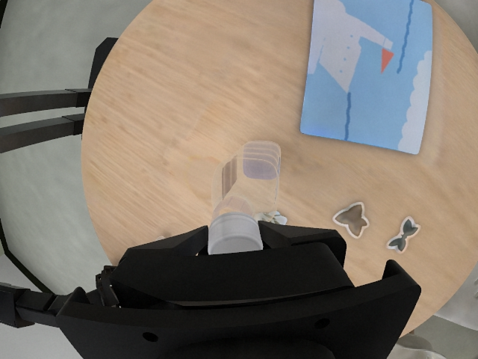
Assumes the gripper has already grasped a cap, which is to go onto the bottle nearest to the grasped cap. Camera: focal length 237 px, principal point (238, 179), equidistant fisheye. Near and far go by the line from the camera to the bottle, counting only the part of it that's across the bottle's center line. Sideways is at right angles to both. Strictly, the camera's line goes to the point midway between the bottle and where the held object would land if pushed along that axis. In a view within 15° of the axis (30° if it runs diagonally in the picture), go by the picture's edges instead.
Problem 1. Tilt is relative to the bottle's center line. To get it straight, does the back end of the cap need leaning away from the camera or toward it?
Toward the camera
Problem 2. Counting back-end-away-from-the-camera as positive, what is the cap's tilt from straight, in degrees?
8 degrees
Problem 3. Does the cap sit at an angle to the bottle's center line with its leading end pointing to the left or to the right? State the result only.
Left
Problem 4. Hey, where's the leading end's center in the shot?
(233, 228)
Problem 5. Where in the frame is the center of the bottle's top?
(229, 223)
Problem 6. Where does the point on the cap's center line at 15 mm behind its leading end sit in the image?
(235, 245)
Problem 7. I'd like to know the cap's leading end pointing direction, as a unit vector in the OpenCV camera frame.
[-0.08, -0.54, 0.84]
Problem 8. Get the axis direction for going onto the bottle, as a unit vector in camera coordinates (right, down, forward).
[0.20, -0.29, 0.94]
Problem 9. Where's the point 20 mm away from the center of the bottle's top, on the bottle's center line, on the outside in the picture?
(221, 238)
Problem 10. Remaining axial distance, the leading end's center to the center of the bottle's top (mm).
6.0 mm
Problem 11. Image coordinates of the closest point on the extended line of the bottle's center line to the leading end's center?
(227, 227)
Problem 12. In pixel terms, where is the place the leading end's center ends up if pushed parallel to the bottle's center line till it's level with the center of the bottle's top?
(235, 224)
